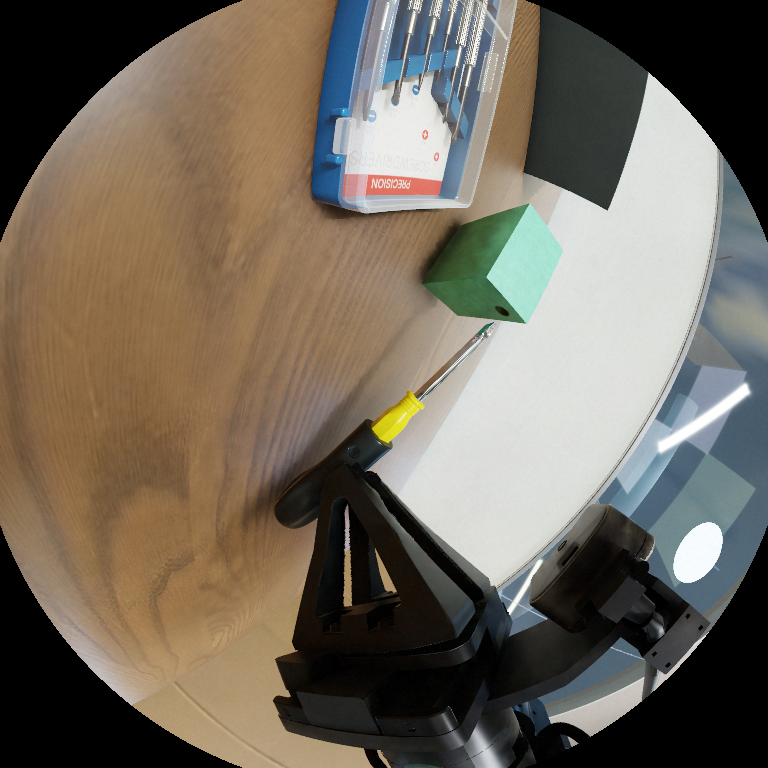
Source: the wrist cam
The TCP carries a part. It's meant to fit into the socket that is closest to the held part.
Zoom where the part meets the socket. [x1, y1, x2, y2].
[440, 280, 560, 400]
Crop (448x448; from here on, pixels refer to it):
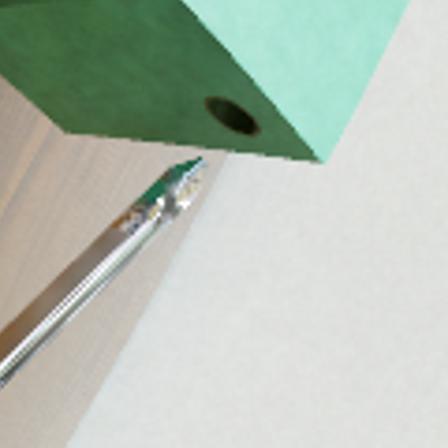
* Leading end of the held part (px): (204, 160)
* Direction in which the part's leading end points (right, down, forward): [0.71, -0.69, -0.16]
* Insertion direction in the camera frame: [0.55, -0.84, -0.04]
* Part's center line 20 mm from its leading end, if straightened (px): (119, 302)
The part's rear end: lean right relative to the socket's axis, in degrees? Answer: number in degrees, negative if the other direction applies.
-13.9
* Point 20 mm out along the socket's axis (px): (151, 254)
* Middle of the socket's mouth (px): (232, 116)
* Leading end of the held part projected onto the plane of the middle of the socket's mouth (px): (230, 115)
